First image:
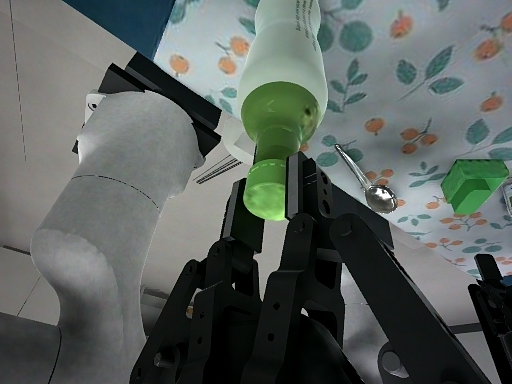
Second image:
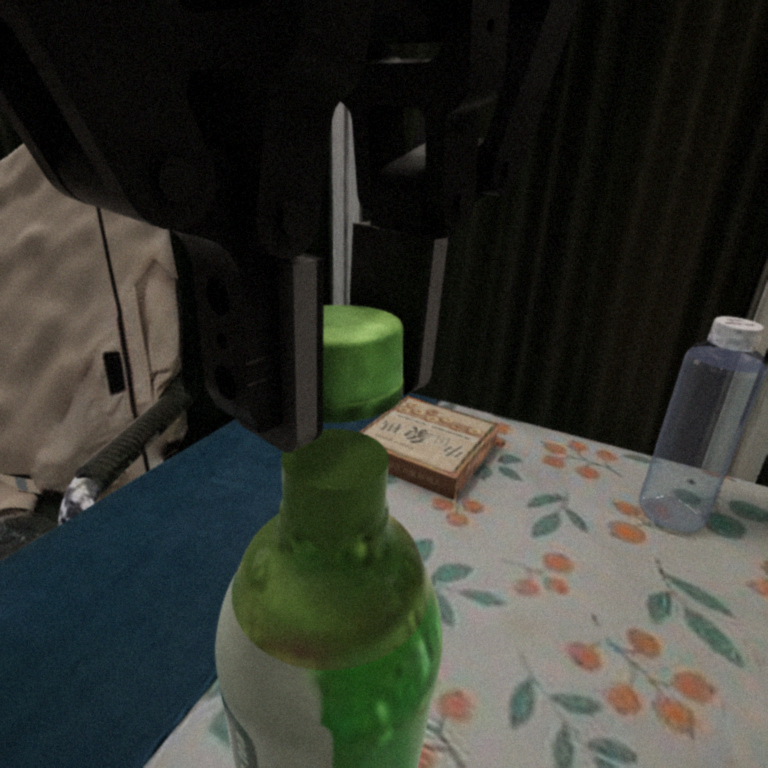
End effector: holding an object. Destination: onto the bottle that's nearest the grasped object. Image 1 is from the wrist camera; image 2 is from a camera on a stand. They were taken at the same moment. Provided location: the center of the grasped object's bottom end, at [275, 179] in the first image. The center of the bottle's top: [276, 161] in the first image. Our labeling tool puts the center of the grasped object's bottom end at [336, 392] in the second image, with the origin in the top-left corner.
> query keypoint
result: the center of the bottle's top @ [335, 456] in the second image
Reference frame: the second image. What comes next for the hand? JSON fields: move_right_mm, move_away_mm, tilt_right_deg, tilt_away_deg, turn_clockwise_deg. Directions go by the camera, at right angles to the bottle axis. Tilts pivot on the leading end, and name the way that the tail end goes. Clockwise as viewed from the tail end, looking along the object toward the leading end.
{"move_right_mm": 0.2, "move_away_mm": -2.0, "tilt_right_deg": 2, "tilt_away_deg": -3, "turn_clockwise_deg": 0}
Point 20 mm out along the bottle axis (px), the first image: [274, 188]
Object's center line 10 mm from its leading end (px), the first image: [273, 193]
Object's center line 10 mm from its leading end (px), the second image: [334, 351]
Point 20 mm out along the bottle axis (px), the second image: [337, 379]
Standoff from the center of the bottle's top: 16 mm
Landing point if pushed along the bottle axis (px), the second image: [335, 451]
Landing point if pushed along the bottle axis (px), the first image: [277, 158]
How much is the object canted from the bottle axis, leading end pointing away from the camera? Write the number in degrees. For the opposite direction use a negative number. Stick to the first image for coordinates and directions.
3
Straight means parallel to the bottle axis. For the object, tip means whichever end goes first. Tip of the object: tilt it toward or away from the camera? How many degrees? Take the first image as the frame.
Toward, 3°
